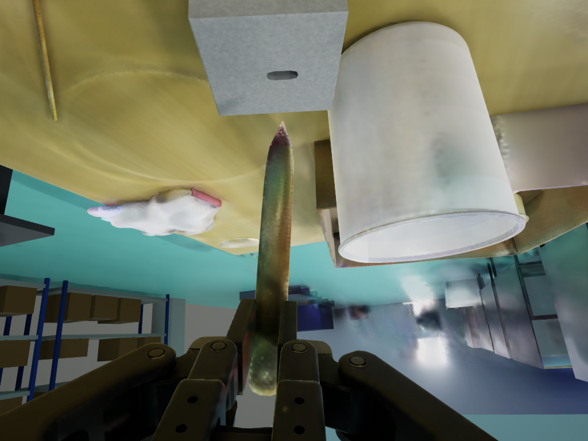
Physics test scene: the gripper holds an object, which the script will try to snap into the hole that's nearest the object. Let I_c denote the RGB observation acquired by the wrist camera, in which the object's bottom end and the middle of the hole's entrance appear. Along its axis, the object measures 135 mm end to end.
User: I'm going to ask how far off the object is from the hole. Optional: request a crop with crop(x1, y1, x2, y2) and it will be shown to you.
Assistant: crop(200, 30, 390, 220)
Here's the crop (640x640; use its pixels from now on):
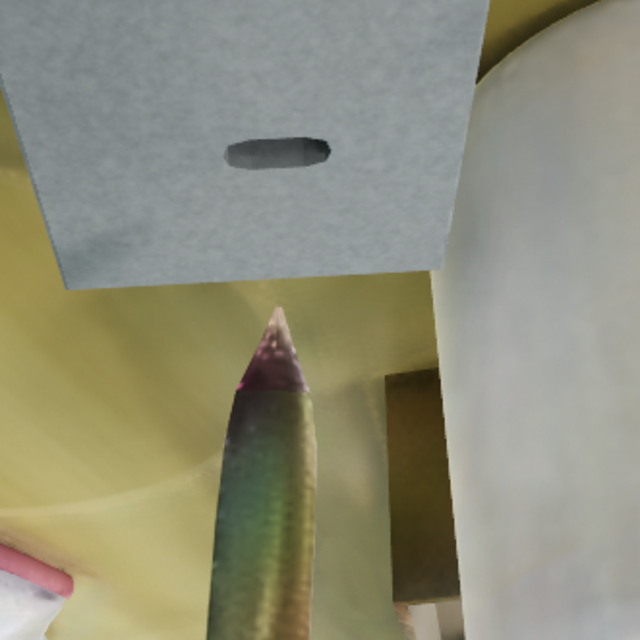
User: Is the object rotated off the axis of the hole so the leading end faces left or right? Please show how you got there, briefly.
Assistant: Leading end at [278, 306]
50 mm back along its center line: [258, 607]
If it were straight, that would be at [299, 601]
The difference has a component of 41.7 px left
At about 6.8 px/mm, that's 41.7 / 6.8 = 6.1 mm
Its back end leans asin(6.1 / 50) = 7° that way, so its leading end points right
So: right
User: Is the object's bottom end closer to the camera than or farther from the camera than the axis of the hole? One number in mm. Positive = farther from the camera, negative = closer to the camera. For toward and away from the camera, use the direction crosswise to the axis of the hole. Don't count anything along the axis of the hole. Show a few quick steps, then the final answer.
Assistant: Leading end at [278, 306], hole at [277, 153]
Gap along the axis ≈ 29.7 mm
Pushed straight in, it lands at [268, 153]
Its miss has a component of 0.6 px closer to the camera
Scale that way ≈ 4.19 px/mm
Offset = 0.6 / 4.19 = 0.1 mm
So: -0.1
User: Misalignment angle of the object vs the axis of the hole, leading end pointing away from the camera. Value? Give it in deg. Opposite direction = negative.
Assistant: -3
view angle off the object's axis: 60 deg
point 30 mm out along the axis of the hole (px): [288, 308]
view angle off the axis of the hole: 50 deg
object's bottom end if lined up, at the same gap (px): [288, 306]
